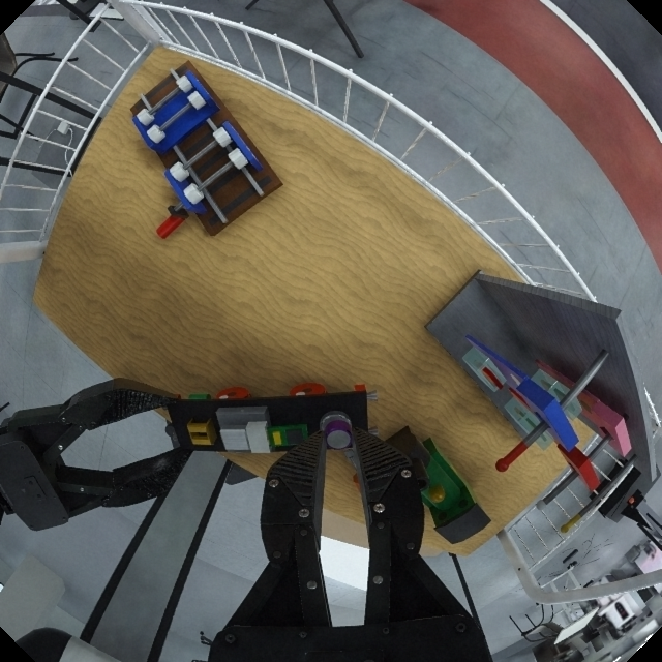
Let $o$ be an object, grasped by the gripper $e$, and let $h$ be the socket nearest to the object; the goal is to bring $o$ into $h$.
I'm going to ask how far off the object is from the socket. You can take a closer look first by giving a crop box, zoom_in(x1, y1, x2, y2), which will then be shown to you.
zoom_in(280, 370, 390, 480)
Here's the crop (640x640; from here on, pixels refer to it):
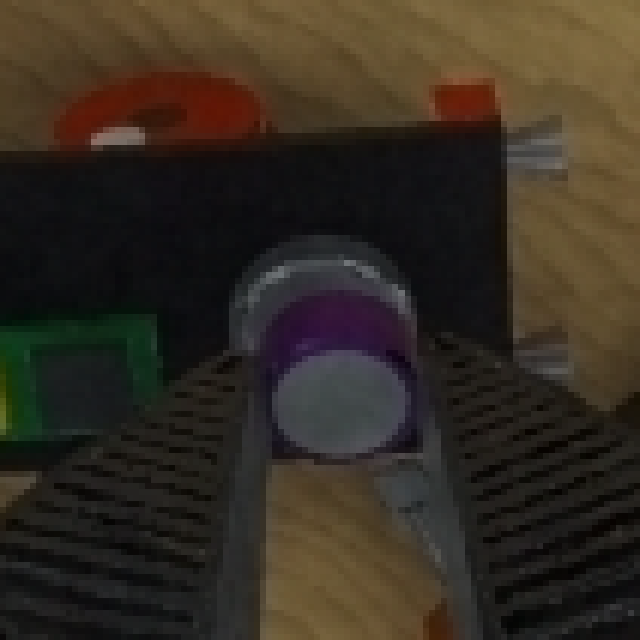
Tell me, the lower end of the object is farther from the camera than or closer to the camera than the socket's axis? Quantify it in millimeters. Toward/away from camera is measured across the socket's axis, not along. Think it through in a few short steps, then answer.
Leading end at (337, 352), socket at (323, 336)
Gap along the axis ≈ 15.7 mm
Pushed straight in, it lands at (333, 281)
Its miss has a component of 55.4 px closer to the camera
Scale that way ≈ 6.79 px/mm
Offset = 55.4 / 6.79 = 8.2 mm
So: 8.2 mm closer
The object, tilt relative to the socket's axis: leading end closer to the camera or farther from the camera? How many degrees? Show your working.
Leading end at (337, 352)
10 mm back along its center line: (340, 404)
If it were straight, that would be at (340, 403)
The difference has a component of 1.8 px farther from the camera
At about 7.32 px/mm, that's 1.8 / 7.32 = 0.2 mm
Its tail end leans asin(0.2 / 10) = 1° that way, so its leading end points closer to the camera
So: 1° closer
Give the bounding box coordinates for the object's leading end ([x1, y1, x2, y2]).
[258, 287, 416, 414]
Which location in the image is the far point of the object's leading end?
(340, 414)
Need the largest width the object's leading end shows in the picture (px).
159
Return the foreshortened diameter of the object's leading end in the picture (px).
126
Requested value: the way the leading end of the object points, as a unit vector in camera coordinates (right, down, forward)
[-0.01, -0.29, 0.96]
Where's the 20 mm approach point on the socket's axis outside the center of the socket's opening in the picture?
(327, 432)
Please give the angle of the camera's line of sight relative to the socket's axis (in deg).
34
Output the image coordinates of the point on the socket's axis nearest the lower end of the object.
(326, 410)
